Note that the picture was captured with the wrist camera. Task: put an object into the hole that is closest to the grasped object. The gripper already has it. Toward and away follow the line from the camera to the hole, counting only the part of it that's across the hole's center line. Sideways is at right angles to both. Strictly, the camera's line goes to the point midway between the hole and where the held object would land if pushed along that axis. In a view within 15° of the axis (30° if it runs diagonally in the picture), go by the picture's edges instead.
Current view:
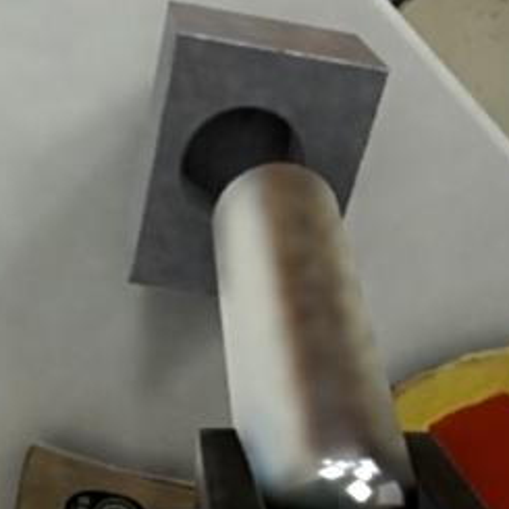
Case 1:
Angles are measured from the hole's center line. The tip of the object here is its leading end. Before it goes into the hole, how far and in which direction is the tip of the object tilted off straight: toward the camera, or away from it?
9.2° toward the camera
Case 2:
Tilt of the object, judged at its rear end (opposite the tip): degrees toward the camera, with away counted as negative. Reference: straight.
-9.2°
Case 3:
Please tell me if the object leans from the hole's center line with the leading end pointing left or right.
Right
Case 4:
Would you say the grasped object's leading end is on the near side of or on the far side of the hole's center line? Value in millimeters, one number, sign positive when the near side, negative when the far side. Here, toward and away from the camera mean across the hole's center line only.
-4.6
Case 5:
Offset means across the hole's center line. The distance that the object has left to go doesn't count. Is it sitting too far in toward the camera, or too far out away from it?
Too far out away from it
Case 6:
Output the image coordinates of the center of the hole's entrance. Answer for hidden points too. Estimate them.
x=242, y=170
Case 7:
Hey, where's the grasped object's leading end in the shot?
x=274, y=216
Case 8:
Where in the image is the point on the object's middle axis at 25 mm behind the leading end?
x=287, y=284
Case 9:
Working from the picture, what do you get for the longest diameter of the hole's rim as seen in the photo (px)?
130 px
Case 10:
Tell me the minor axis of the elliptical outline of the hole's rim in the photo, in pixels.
120 px
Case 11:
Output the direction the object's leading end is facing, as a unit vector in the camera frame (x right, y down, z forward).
[0.02, -0.68, 0.73]
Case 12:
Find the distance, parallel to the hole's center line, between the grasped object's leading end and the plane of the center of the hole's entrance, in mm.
20.8 mm
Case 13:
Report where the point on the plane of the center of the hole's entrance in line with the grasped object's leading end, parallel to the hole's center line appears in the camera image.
x=261, y=183
